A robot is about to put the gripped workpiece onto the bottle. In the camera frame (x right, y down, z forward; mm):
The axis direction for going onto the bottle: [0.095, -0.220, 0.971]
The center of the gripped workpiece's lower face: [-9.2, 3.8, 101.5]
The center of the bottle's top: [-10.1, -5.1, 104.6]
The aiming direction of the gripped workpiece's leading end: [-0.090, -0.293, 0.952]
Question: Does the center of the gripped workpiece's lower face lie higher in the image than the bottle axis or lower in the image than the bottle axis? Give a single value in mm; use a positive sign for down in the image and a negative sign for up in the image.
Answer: 8

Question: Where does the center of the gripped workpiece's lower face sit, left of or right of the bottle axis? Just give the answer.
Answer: right

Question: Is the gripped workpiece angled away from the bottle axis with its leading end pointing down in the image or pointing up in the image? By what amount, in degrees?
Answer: 4° up

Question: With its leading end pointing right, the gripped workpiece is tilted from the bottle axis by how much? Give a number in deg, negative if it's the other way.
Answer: -11
